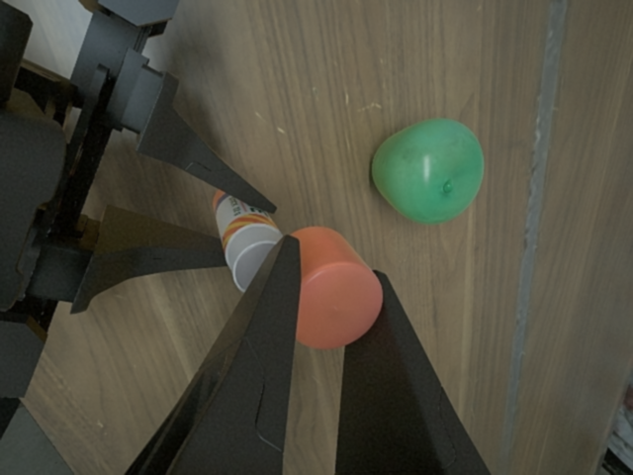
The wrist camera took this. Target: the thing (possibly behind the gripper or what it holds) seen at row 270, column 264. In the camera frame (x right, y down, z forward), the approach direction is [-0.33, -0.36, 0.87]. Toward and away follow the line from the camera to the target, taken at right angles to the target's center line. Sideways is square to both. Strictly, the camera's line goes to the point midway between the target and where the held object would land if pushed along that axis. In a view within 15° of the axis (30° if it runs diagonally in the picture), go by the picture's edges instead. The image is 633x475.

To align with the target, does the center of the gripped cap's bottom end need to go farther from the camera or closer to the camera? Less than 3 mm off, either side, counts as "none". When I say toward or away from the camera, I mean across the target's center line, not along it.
farther

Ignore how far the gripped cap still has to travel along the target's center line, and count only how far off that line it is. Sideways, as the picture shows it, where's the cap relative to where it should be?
Too far right

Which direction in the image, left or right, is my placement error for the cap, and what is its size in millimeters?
Right, 15.1 mm

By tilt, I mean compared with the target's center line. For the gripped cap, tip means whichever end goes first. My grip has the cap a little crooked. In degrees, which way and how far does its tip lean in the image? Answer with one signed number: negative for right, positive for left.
-4°

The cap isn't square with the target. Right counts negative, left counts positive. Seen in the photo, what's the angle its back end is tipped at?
4°

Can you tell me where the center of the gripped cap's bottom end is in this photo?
(311, 265)

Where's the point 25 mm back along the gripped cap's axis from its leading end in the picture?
(337, 310)

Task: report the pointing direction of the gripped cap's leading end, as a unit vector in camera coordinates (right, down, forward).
[-0.28, -0.39, 0.88]

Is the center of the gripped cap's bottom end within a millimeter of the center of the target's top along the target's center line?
no

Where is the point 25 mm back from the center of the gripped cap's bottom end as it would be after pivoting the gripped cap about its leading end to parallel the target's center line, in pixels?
(342, 307)

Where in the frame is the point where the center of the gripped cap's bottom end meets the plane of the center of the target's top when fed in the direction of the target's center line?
(290, 237)
